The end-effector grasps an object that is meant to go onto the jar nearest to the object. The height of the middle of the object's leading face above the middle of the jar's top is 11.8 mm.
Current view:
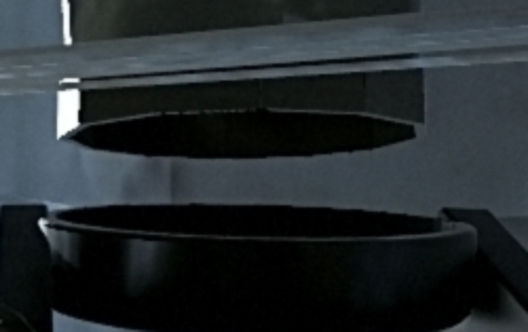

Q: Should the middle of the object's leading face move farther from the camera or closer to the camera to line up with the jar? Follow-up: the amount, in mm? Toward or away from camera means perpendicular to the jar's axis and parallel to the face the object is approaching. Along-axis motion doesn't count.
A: Unclear from this view: probably between 2.0 mm closer and 9.0 mm farther. I'd look again from closer, or from another side.

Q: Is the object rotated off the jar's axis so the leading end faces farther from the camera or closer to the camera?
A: Closer

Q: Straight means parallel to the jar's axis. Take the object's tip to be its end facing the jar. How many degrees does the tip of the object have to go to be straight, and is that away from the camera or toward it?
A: 8°, away from the camera

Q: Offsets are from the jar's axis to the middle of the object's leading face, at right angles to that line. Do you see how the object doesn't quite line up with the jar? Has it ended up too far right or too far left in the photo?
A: It's ended up too far right.
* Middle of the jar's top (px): [239, 139]
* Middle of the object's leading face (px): [248, 218]
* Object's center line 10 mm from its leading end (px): [246, 290]
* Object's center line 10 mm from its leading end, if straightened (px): [248, 291]
